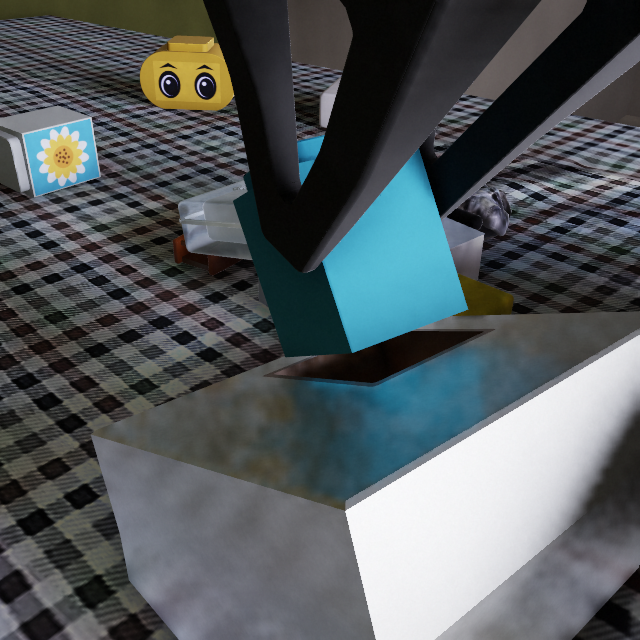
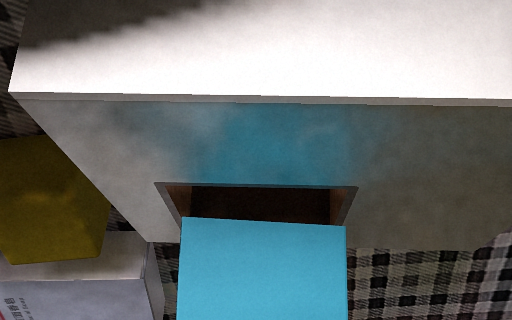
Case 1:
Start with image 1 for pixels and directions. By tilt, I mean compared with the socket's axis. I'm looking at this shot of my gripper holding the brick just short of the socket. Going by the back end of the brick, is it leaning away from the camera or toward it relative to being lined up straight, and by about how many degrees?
Away from the camera, 5°

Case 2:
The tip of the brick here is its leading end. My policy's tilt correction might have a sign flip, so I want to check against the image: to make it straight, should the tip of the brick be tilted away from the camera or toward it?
The tip should be tilted away from the camera.

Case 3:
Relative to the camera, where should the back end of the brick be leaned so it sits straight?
Toward the camera

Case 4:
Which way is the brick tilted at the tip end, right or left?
Right

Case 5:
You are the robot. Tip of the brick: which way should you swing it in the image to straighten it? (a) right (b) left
b
